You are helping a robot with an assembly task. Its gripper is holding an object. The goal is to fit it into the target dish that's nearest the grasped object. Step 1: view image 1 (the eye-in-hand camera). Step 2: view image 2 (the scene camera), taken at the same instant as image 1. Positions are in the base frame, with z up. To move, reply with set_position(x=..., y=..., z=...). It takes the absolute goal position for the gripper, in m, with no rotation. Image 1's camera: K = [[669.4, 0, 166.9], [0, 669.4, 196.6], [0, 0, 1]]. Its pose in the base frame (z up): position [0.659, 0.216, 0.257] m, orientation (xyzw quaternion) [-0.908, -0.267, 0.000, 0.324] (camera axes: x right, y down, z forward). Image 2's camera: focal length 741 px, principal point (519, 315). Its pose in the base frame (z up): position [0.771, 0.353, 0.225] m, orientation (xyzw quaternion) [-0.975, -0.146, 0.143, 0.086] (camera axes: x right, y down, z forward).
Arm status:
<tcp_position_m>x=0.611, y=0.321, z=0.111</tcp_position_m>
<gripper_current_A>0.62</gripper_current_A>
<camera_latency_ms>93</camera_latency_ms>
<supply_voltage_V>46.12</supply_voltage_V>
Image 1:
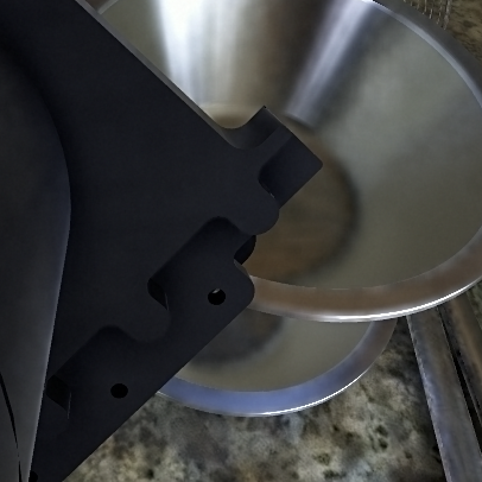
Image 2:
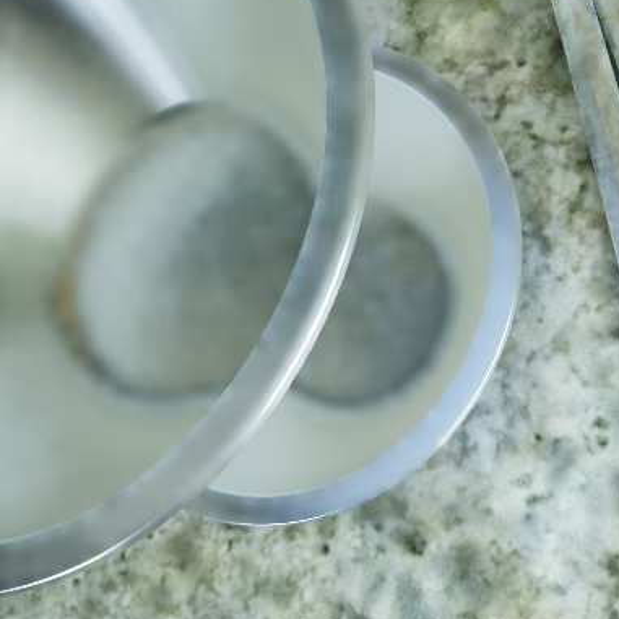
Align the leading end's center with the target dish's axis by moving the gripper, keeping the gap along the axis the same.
set_position(x=0.609, y=0.327, z=0.111)
